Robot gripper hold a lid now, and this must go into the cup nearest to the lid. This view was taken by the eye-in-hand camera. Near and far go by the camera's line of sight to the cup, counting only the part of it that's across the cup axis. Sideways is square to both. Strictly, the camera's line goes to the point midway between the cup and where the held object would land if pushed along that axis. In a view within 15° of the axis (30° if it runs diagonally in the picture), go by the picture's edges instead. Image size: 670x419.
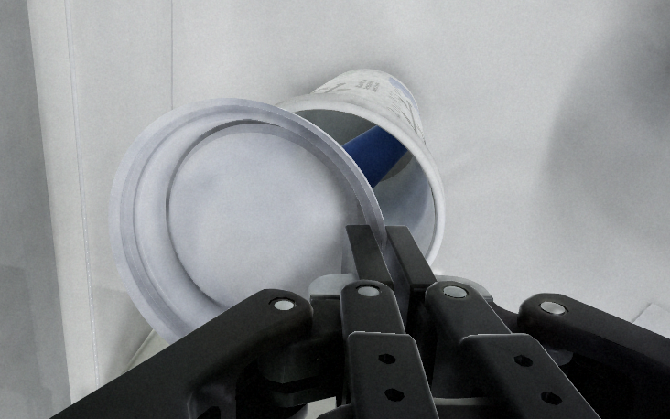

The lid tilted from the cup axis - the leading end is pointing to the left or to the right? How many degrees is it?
right, 7 degrees
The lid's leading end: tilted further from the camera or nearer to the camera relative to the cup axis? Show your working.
Leading end at (262, 228)
20 mm back along its center line: (237, 250)
If it were straight, that would be at (243, 258)
The difference has a component of 3.7 px nearer to the camera
At about 2.72 px/mm, that's 3.7 / 2.72 = 1.4 mm
Its back end leans asin(1.4 / 20) = 4° that way, so its leading end points further from the camera
Final answer: further
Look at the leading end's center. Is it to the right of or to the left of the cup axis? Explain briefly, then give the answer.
Leading end at (262, 228), cup at (324, 214)
Gap along the axis ≈ 36.7 mm
Pushed straight in, it lands at (288, 185)
Its miss has a component of 45.0 px to the left
Scale that way ≈ 2.58 px/mm
Offset = 45.0 / 2.58 = 17.4 mm
Final answer: left
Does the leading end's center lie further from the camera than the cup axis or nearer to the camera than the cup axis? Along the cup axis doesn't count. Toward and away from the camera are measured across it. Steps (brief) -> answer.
Leading end at (262, 228), cup at (324, 214)
Gap along the axis ≈ 36.7 mm
Pushed straight in, it lands at (288, 185)
Its miss has a component of 8.4 px nearer to the camera
Scale that way ≈ 2.29 px/mm
Offset = 8.4 / 2.29 = 3.7 mm
Final answer: nearer
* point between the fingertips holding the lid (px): (373, 257)
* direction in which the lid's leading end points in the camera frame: [0.34, -0.30, 0.89]
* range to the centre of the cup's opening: 23.0 cm
